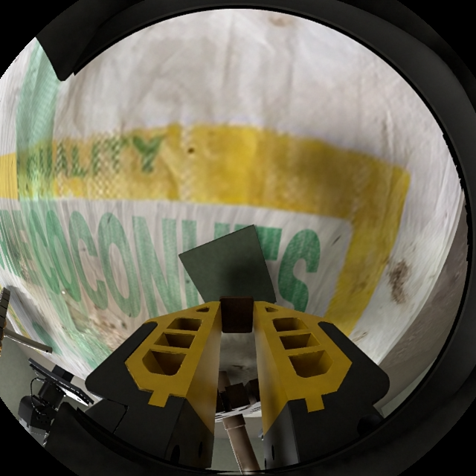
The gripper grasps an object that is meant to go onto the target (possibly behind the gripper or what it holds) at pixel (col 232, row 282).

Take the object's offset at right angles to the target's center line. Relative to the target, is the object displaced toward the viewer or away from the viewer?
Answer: Away from the viewer
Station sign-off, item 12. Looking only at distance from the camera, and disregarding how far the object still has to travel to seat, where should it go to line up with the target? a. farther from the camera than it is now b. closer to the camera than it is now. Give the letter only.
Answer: b
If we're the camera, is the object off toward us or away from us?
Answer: away from us
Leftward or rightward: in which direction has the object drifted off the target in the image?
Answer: Rightward
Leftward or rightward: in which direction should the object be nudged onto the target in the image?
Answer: Leftward
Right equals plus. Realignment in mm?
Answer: -3 mm
